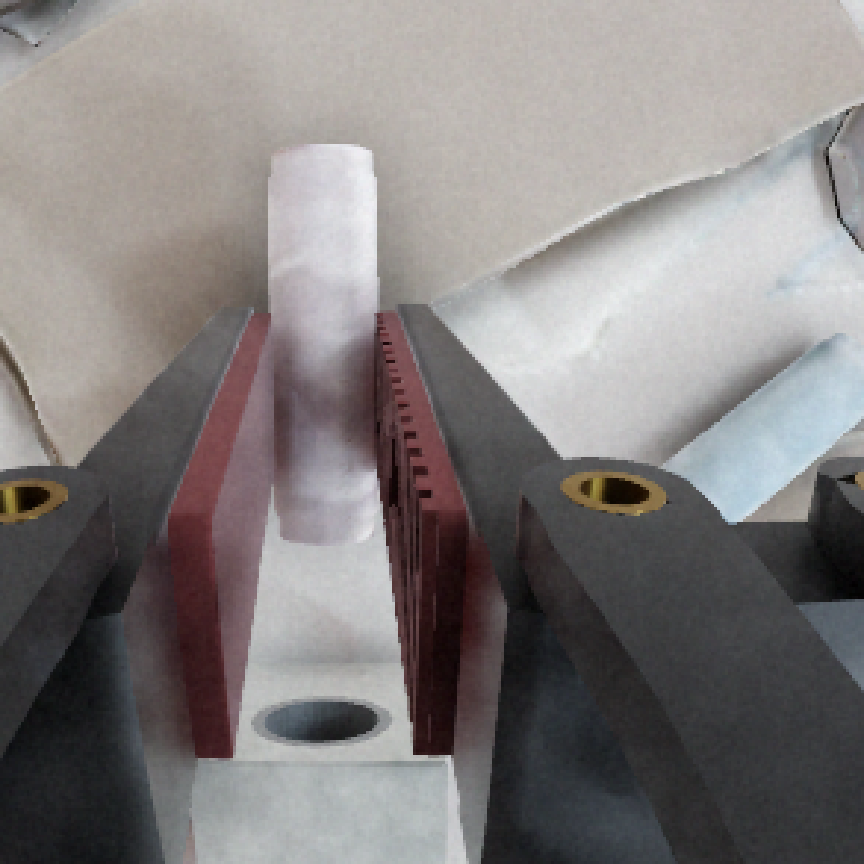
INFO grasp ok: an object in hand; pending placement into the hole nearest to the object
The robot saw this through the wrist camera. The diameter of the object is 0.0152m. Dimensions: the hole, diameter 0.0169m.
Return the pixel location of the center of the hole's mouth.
(321, 720)
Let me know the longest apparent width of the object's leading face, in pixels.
96 px
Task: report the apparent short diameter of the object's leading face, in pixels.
23 px
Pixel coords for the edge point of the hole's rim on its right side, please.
(379, 718)
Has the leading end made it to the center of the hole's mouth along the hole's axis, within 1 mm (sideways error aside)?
No
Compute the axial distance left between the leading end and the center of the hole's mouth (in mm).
26.7 mm
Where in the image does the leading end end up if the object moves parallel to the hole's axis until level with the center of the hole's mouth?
(332, 707)
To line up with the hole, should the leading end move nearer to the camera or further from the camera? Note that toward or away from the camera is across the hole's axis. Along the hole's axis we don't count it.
Nearer
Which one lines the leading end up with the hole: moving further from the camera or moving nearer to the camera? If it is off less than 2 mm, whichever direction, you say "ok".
Nearer
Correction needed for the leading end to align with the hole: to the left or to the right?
Left
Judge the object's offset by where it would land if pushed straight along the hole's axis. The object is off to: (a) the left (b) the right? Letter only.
b
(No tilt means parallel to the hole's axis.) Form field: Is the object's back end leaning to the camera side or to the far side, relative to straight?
The back end leans 4° to the camera side.
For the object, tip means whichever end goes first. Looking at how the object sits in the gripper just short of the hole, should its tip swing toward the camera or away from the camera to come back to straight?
Its tip should swing 4° toward the camera.
